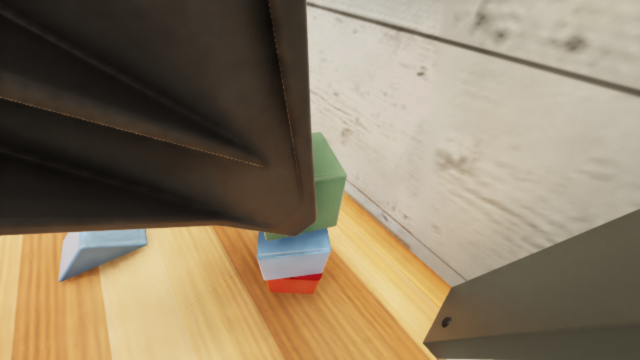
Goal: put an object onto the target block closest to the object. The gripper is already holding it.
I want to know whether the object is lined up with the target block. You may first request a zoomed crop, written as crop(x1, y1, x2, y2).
crop(220, 160, 370, 310)
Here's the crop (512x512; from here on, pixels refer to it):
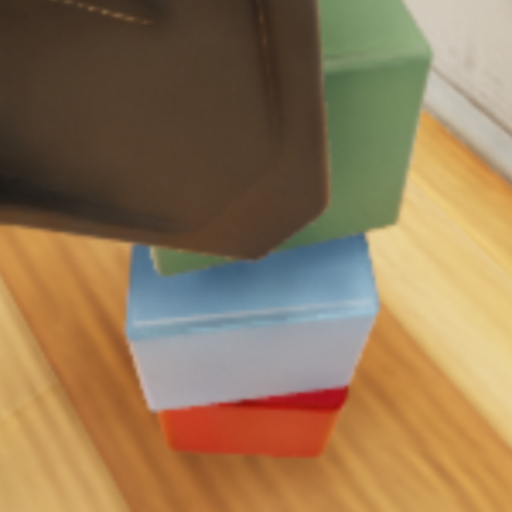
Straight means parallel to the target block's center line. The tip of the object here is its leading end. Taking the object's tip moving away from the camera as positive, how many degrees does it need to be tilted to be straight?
4°
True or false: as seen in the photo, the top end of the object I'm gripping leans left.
True
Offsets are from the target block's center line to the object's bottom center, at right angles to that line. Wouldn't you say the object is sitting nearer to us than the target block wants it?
No
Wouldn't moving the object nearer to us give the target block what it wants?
Yes
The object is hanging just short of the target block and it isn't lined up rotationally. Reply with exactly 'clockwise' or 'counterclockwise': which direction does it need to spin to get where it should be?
clockwise
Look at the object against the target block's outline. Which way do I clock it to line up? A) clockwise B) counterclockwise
A
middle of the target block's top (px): [250, 209]
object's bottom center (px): [261, 160]
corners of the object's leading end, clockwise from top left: [141, 101], [335, 71], [401, 228], [157, 283]
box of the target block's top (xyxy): [121, 115, 383, 336]
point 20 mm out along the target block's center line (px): [254, 110]
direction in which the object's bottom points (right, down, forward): [-0.06, 0.74, 0.67]
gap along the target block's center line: 1.9 mm
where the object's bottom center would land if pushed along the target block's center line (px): [260, 168]
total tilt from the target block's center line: 6 degrees
